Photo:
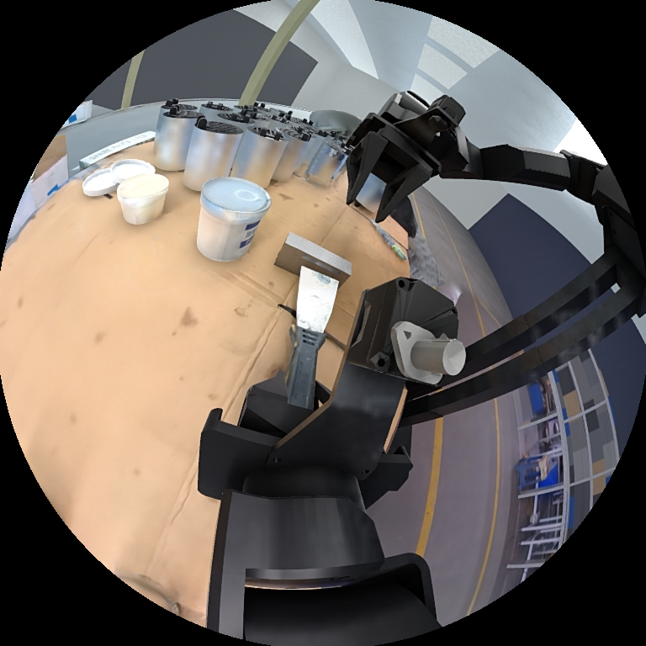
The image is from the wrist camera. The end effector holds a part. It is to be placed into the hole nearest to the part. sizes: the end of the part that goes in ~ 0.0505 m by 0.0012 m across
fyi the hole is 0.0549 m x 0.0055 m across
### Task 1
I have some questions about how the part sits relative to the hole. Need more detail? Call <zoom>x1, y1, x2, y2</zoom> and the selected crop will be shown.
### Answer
<zoom>210, 210, 400, 400</zoom>
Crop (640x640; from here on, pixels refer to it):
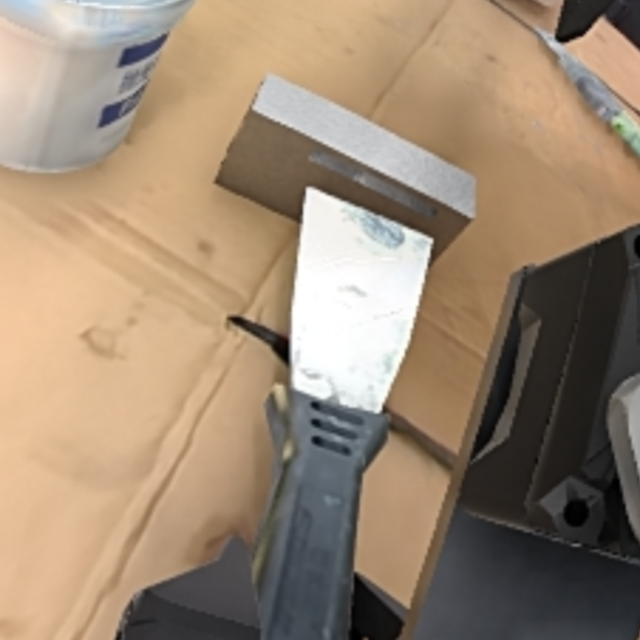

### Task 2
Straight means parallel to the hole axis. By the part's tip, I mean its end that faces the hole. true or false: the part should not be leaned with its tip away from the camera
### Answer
true

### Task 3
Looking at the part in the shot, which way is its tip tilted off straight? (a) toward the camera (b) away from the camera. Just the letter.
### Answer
b

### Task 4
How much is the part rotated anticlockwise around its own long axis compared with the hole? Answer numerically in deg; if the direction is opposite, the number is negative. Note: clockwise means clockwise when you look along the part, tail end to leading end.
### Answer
6

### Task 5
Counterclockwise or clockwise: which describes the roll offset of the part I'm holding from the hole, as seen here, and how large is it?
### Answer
Counterclockwise, 6°.
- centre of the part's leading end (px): (370, 213)
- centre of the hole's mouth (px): (374, 184)
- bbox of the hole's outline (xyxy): [308, 148, 439, 219]
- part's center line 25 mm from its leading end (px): (362, 255)
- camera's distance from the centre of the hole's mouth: 29.4 cm
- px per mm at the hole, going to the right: 2.6
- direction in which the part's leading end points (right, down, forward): [0.11, -0.74, 0.67]
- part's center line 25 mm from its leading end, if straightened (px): (362, 260)
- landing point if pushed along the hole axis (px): (376, 183)
